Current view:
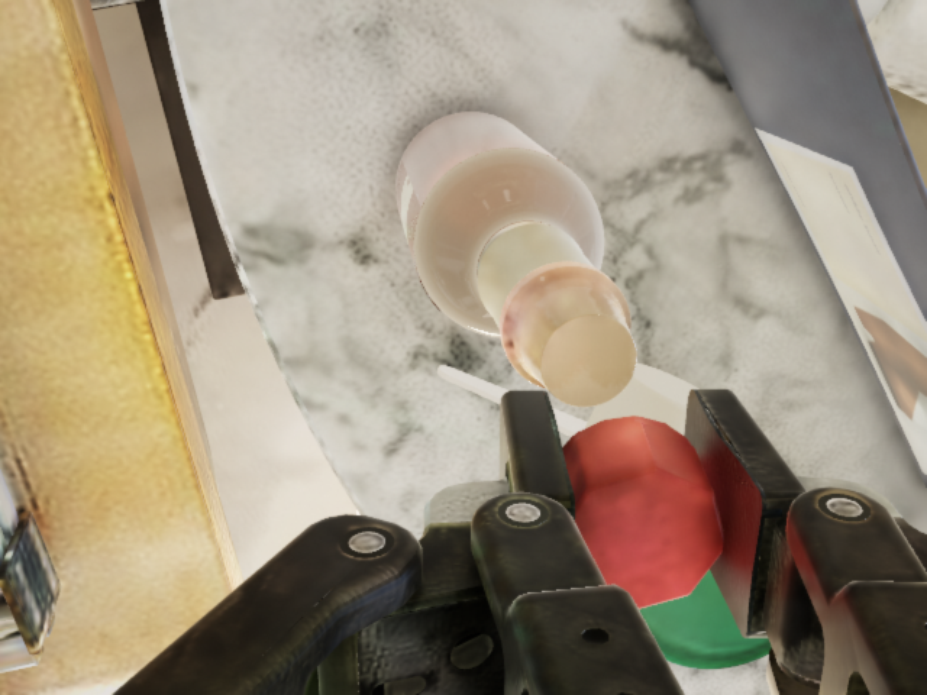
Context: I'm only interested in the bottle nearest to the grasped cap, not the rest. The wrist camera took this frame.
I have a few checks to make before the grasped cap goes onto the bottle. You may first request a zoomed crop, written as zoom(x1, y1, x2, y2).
zoom(430, 250, 840, 660)
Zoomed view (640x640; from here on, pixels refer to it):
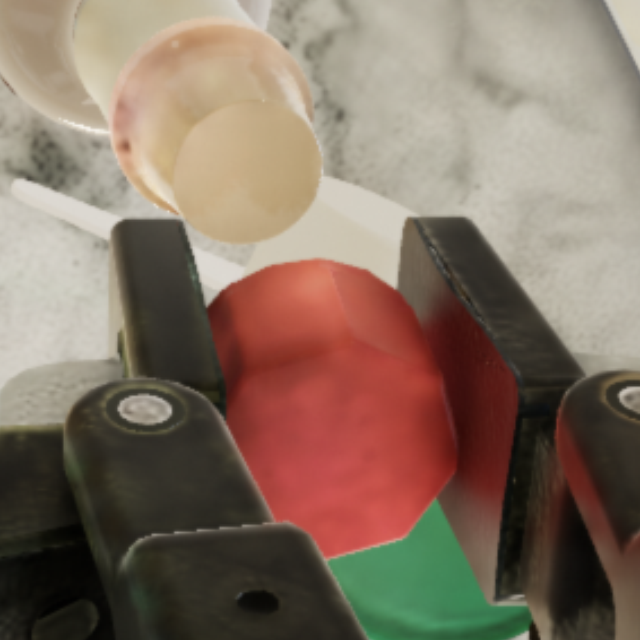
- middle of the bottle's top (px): (248, 174)
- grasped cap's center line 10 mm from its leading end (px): (319, 427)
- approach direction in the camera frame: [-0.12, -0.33, 0.94]
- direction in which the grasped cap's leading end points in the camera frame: [-0.04, -0.45, 0.89]
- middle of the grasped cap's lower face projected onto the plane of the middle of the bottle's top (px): (223, 232)
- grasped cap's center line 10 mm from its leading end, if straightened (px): (328, 415)
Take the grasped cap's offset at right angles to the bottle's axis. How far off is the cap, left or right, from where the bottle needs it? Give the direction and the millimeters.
2.7 mm left
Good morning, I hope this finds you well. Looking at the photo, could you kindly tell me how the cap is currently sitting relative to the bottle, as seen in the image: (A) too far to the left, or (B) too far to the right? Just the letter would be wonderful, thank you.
A
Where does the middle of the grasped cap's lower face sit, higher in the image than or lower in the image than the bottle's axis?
lower
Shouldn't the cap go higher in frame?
Yes
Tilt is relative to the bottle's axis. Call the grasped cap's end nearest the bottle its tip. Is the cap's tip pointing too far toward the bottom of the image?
No
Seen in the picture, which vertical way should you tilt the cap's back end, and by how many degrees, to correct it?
Up, 7.5°
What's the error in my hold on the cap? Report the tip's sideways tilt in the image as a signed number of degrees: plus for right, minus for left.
4.8°
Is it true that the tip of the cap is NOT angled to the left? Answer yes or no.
yes
